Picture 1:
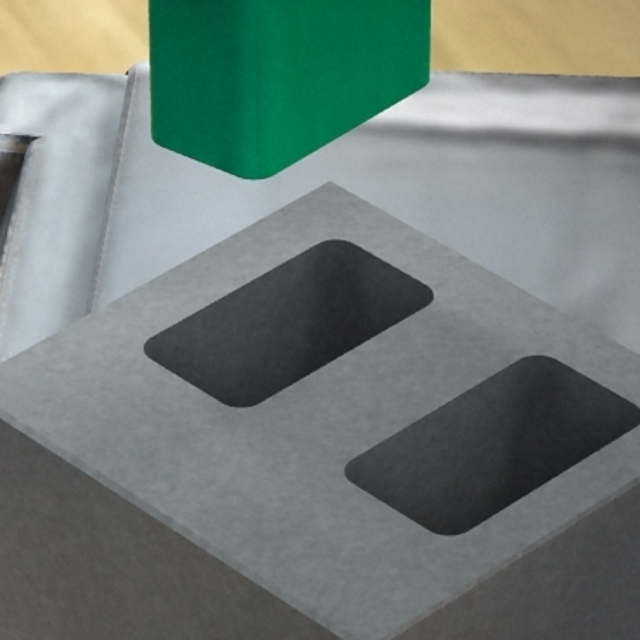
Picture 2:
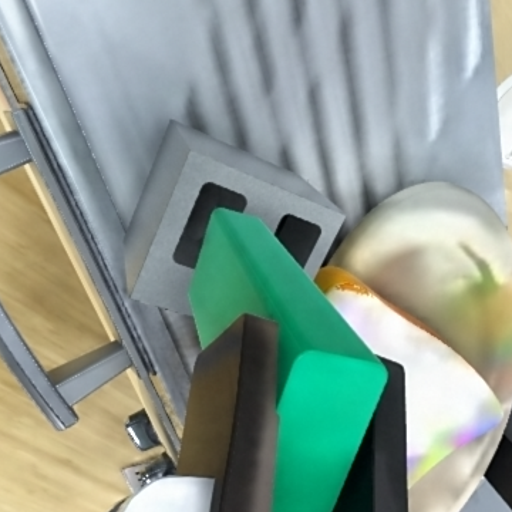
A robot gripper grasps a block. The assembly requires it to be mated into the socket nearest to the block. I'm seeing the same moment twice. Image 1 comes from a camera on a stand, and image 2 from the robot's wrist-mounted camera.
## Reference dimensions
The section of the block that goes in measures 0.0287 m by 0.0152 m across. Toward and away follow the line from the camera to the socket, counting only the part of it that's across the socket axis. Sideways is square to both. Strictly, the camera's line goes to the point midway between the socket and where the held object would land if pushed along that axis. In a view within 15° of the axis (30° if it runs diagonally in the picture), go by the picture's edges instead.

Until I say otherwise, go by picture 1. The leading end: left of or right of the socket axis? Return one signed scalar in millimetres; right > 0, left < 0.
0.2
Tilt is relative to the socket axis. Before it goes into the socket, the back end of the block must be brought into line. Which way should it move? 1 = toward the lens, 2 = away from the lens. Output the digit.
1
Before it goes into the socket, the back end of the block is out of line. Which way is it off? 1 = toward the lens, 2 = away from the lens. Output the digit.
2
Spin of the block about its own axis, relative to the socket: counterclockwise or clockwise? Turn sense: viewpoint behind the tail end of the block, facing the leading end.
Counterclockwise
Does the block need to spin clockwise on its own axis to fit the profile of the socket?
Yes
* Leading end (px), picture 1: [291, 110]
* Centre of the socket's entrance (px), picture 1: [289, 321]
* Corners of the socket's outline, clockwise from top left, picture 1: [132, 347], [336, 233], [444, 295], [240, 414]
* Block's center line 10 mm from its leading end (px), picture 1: [291, 20]
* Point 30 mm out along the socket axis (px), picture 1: [290, 76]
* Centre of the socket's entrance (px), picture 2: [209, 229]
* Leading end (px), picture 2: [225, 259]
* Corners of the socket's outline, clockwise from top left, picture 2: [204, 179], [249, 197], [214, 275], [170, 261]
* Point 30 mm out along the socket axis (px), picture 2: [227, 264]
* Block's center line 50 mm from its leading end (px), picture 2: [260, 331]
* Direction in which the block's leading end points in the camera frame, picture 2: [-0.25, -0.35, 0.90]
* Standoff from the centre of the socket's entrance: 26.1 mm
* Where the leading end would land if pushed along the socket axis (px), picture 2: [210, 229]
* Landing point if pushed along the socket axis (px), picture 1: [291, 321]
